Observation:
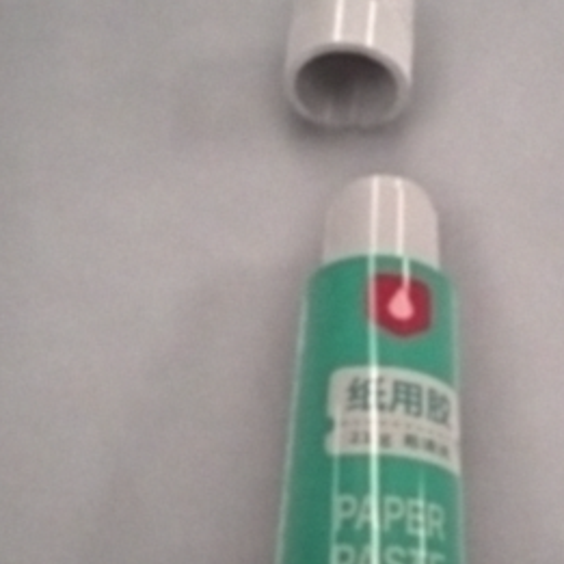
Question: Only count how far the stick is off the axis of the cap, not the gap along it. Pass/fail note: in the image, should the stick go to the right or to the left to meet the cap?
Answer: To the left

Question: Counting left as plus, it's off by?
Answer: -8.5 mm

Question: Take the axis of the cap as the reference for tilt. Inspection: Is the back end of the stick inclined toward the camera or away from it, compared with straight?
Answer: The back end is inclined 6° toward the camera.

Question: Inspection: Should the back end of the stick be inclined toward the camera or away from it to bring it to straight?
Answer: The back end should be inclined 6° away from the camera.

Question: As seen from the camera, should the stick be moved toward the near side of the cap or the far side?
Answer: far
